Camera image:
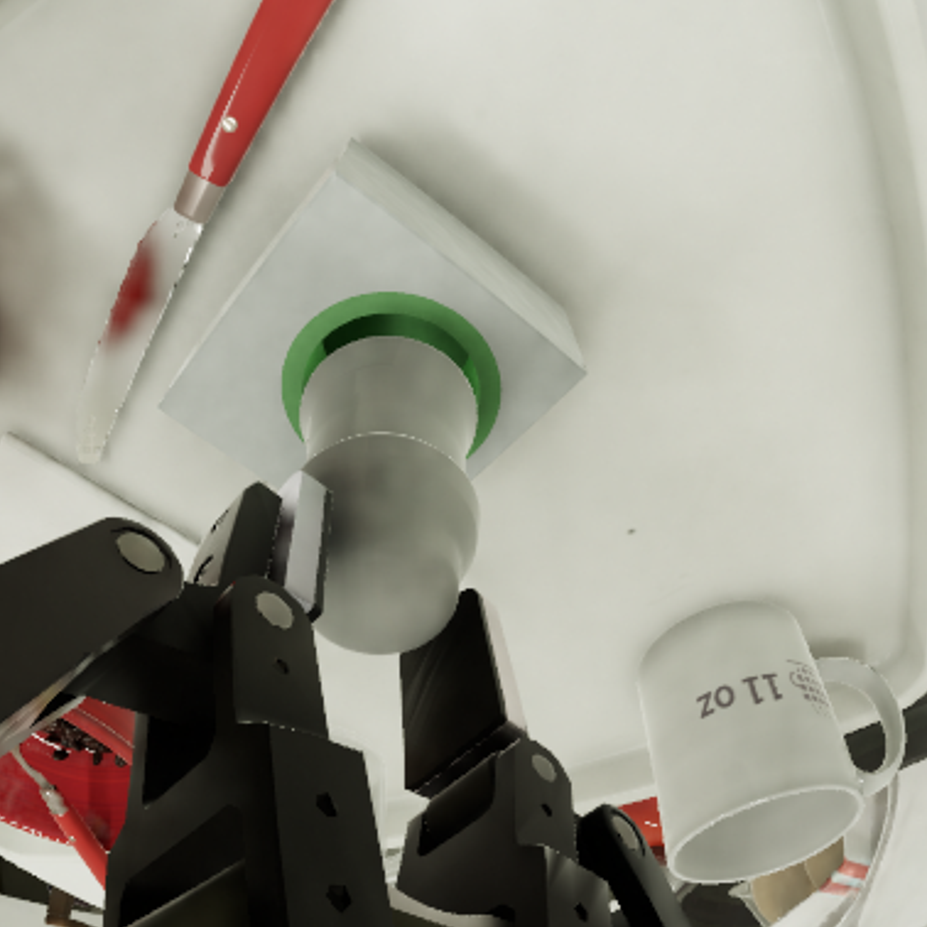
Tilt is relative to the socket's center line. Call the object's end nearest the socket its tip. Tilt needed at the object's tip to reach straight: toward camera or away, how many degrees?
Toward, 5°
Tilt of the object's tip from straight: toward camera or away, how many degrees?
Away, 5°
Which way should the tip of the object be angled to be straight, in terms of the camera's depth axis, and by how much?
Toward the camera, 5°
